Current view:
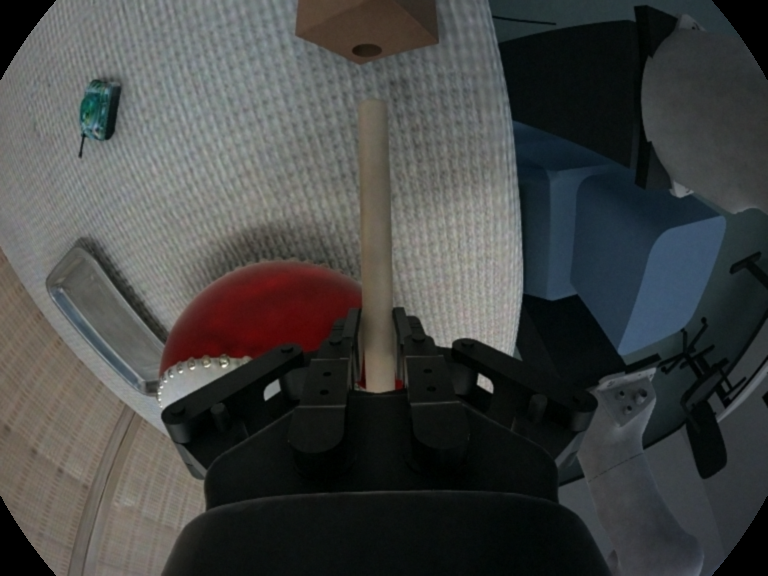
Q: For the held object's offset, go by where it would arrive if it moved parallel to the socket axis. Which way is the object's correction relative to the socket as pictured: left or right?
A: Left

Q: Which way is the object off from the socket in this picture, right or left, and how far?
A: Right, 3 mm

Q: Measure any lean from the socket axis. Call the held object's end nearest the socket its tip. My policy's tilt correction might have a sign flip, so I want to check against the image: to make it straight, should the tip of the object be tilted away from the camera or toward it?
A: The tip should be tilted toward the camera.

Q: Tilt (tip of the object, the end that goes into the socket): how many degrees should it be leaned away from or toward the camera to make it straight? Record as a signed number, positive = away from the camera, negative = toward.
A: -9°

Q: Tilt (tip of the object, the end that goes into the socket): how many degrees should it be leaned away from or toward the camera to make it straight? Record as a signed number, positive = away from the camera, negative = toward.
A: -9°
